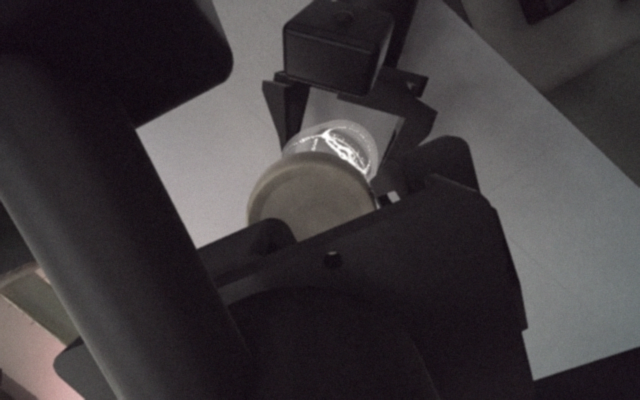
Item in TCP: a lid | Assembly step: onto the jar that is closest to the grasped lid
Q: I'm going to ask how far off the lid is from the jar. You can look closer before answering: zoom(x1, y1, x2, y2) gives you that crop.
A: zoom(250, 90, 450, 290)
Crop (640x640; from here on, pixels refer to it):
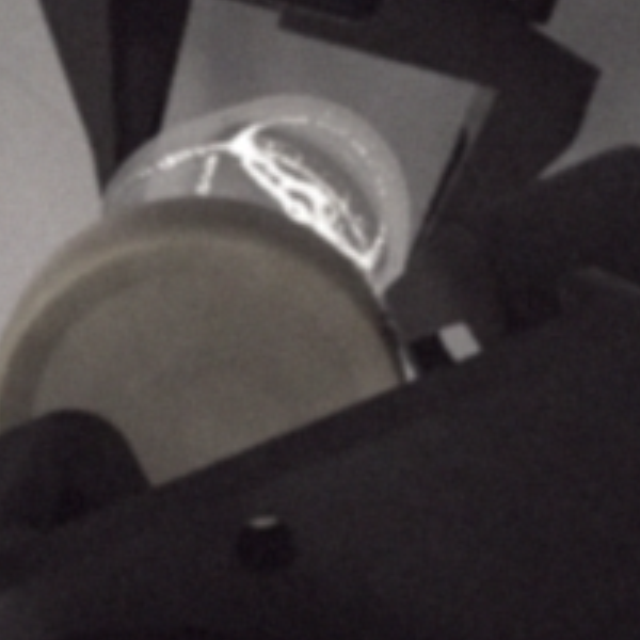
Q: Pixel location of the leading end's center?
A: (199, 397)
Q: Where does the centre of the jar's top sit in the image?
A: (216, 305)
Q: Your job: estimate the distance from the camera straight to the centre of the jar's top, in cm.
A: 18.8 cm
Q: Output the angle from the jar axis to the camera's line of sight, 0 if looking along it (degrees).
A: 24°
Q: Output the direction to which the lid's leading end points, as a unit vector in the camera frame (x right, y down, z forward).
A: [-0.03, -0.35, 0.93]
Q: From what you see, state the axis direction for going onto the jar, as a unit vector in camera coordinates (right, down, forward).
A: [0.25, -0.37, 0.90]
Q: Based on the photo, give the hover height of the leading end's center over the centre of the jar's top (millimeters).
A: 31 mm
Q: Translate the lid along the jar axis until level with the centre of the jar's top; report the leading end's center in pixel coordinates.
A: (235, 344)
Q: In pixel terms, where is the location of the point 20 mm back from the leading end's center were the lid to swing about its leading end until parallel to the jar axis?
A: (169, 442)
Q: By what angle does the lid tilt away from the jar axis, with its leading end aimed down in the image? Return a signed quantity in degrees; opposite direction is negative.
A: 2
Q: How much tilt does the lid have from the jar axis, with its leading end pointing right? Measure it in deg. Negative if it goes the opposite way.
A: -16
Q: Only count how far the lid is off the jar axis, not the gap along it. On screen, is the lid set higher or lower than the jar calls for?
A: lower
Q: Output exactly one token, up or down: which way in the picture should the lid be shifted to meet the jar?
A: up
